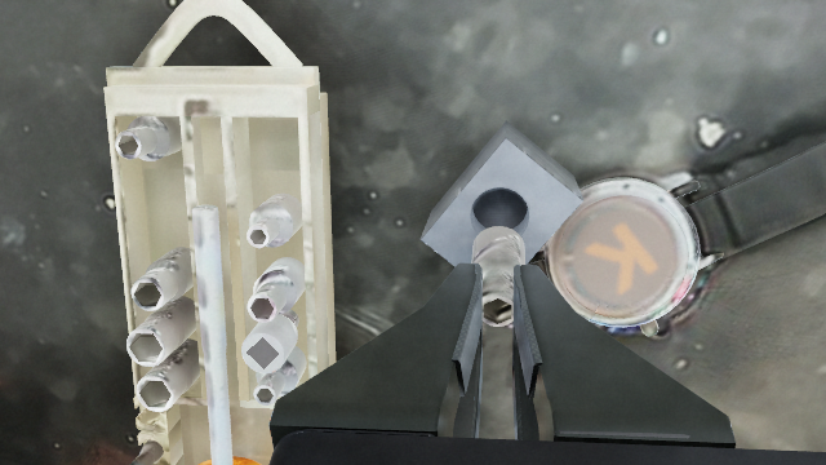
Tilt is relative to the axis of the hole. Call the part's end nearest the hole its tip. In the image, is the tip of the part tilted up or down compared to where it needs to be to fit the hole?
up
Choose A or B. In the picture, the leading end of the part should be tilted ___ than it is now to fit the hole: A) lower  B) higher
A
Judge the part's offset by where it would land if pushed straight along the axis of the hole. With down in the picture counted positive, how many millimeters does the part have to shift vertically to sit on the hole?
-3.0 mm
